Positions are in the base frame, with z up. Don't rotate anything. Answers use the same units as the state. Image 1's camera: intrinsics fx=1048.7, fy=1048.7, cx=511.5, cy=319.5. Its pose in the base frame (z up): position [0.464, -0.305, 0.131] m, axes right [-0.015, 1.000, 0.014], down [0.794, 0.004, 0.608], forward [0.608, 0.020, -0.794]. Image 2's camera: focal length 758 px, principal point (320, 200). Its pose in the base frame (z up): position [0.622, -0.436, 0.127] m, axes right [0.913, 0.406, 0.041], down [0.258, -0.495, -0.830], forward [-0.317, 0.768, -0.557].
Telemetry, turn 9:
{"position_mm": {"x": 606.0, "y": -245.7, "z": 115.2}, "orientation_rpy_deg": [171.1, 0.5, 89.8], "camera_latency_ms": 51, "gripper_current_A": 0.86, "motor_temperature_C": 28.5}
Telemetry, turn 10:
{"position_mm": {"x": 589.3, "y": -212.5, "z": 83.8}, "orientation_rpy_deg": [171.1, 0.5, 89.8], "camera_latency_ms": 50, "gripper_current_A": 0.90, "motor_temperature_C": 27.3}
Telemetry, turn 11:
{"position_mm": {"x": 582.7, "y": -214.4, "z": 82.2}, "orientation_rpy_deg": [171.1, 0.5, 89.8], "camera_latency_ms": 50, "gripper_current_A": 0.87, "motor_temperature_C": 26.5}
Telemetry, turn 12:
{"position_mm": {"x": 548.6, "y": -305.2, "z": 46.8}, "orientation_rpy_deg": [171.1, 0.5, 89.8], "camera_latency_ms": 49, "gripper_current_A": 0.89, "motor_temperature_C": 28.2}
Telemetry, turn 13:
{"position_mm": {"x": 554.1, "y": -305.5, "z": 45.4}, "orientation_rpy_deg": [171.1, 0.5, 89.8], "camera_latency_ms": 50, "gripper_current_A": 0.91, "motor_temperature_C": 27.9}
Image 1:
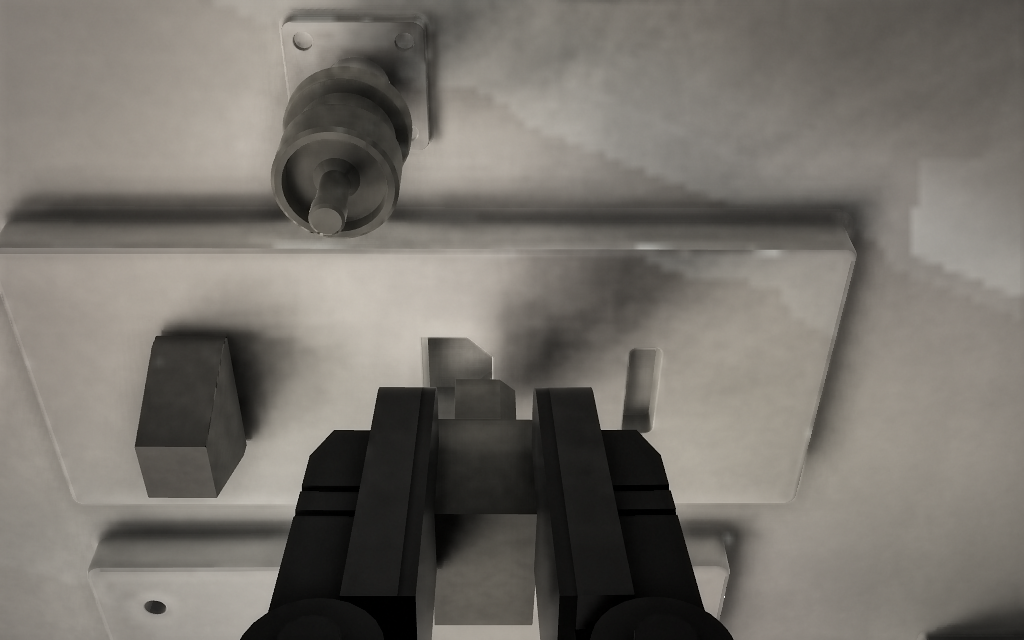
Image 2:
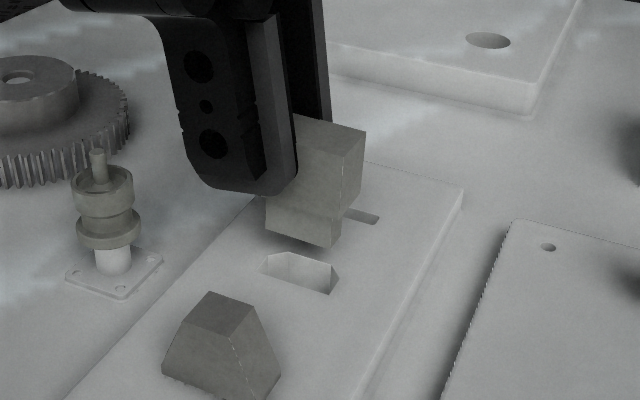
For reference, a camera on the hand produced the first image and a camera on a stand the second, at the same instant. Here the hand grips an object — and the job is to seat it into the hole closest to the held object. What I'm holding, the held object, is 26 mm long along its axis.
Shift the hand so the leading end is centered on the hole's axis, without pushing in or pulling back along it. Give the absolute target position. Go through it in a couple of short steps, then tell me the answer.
Now at {"x": 554.1, "y": -305.5, "z": 45.4}
Move by {"x": 1.0, "y": -3.9, "z": 0.0}
x: 554.1 + 1.0 = 555.1
y: -305.5 - 3.9 = -309.4
z: 45.4 + 0.0 = 45.4
So: {"x": 555.1, "y": -309.4, "z": 45.4}

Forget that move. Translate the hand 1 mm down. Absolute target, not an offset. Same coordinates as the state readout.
{"x": 554.1, "y": -305.5, "z": 44.4}

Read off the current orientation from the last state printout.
[171.1, 0.5, 89.8]
